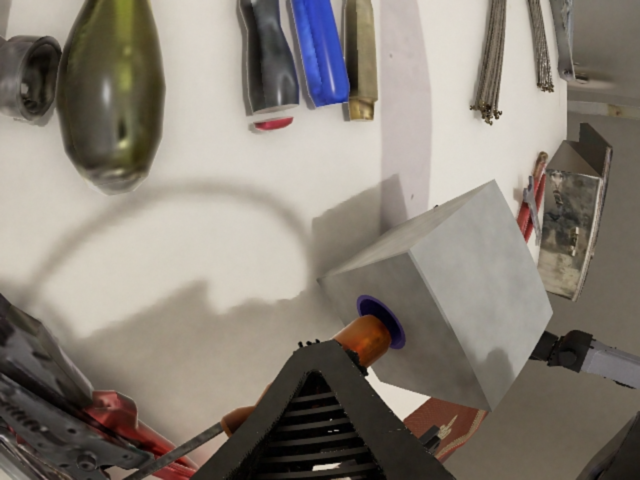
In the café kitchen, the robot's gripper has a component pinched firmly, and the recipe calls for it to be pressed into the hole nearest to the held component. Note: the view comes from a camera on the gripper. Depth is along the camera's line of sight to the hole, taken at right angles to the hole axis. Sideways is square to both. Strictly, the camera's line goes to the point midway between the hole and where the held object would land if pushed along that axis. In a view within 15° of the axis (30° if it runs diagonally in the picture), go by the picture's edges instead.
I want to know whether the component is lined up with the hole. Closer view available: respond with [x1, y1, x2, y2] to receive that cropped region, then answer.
[340, 280, 440, 380]
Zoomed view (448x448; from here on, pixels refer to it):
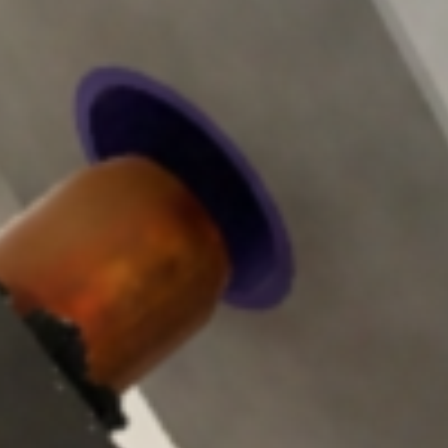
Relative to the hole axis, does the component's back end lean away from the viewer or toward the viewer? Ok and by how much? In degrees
away, 2 degrees
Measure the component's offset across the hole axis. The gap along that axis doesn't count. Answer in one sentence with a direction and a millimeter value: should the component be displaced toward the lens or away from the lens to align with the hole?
It should be displaced 1.8 mm away from the lens.
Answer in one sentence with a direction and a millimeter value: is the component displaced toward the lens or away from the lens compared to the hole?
It is displaced 1.8 mm toward the lens.
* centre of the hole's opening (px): (178, 192)
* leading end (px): (172, 222)
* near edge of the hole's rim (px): (225, 151)
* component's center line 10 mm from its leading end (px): (86, 292)
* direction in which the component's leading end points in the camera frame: [0.78, -0.48, 0.40]
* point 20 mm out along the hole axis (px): (7, 330)
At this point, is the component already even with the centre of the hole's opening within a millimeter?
no
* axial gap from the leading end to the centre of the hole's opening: 3.1 mm
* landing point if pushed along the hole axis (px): (197, 200)
